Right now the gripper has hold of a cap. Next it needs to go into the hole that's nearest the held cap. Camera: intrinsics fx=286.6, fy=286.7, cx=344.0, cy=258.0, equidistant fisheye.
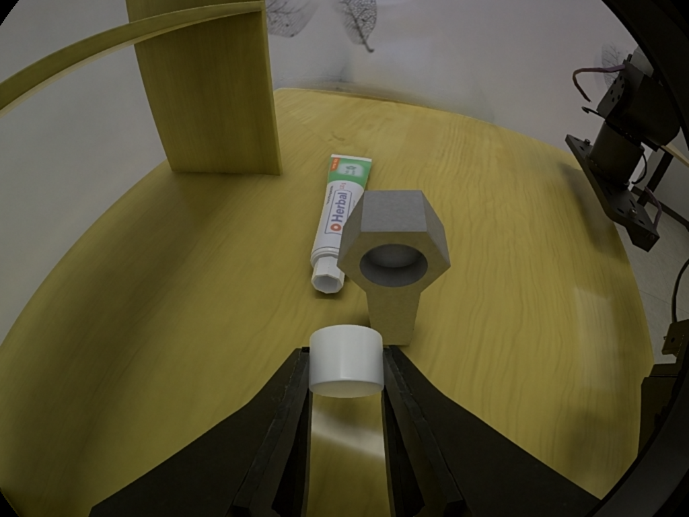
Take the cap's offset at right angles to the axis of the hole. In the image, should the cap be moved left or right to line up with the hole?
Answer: Right

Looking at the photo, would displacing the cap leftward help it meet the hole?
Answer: No

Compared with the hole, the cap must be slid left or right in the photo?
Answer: Right

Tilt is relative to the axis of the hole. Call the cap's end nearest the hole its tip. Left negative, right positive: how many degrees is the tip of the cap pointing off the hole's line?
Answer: -6°

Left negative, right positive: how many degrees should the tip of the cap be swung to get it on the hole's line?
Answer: 6°

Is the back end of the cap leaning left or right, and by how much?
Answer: Right, 6°

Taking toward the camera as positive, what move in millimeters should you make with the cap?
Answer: 6.0 mm

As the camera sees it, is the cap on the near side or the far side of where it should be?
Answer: the far side

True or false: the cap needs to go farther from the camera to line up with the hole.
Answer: False
